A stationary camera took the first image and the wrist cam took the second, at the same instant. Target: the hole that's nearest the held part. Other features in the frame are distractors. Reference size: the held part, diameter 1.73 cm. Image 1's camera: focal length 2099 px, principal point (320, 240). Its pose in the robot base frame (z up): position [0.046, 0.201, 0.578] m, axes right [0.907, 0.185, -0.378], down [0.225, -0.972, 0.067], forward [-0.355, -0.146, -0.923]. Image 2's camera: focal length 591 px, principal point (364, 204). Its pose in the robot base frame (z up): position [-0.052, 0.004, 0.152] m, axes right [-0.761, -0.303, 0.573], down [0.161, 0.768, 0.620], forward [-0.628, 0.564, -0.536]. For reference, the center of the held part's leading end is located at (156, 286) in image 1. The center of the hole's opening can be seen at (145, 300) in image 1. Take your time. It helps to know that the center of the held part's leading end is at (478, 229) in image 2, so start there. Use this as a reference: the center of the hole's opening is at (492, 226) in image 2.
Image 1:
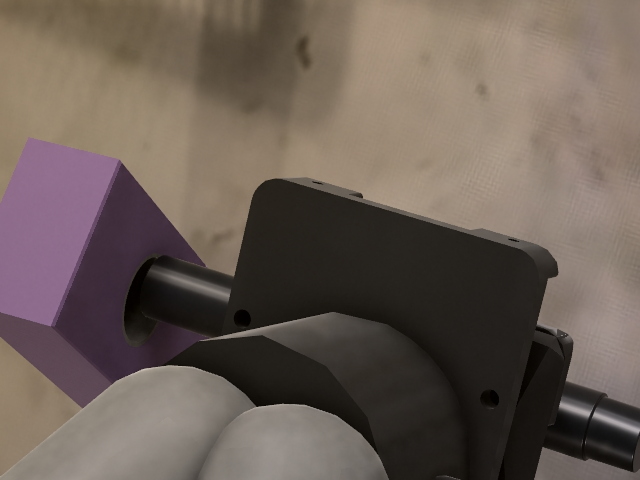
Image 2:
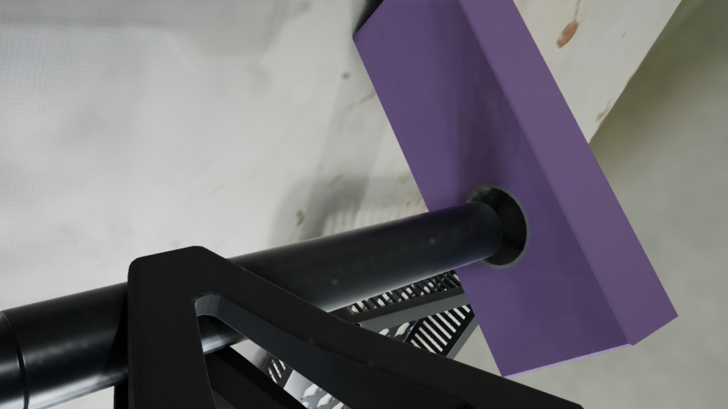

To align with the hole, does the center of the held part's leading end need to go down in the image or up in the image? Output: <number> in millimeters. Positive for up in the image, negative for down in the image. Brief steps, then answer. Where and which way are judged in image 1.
Leading end at (156, 286), hole at (145, 300)
Gap along the axis ≈ 0.8 mm
Pushed straight in, it lands at (153, 285)
Its miss has a component of 16.4 px up in the image
Scale that way ≈ 3.77 px/mm
Offset = 16.4 / 3.77 = 4.4 mm
Answer: -4.4

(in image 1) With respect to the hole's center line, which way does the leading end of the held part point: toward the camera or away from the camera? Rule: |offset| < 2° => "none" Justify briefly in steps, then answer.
Leading end at (156, 286)
50 mm back along its center line: (323, 339)
If it were straight, that would be at (327, 331)
The difference has a component of 1.2 px toward the camera
At about 1.33 px/mm, that's 1.2 / 1.33 = 0.9 mm
Its back end leans asin(0.9 / 50) = 1° that way, so its leading end points away from the camera
Answer: none

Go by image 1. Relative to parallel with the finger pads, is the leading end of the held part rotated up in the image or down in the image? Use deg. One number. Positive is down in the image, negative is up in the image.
0

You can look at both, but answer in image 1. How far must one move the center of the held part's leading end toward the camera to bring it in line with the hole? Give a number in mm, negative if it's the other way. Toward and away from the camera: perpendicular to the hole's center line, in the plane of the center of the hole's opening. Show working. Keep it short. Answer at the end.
Image 1: leading end at (156, 286), hole at (145, 300)
Image 2: leading end at (478, 229), hole at (492, 226)
Let g be the gap along the axis, d the offset away from image 1's camera, and s the offset downward in image 1
s ≈ -4.3 mm
In image 1 it looks 1.8 mm out along the axis: 0.91 g + 0.42 d = 1.8
In image 2 it looks -0.4 mm across the axis (down is positive): -0.91 d - 0.42 s = -0.4
Solving: g = 0.9 mm, d = 2.4 mm
Answer: 2.4
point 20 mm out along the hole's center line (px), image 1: (213, 318)
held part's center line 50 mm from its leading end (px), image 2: (355, 265)
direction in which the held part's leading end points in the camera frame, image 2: [0.73, -0.14, 0.67]
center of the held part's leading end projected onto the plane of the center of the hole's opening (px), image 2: (480, 229)
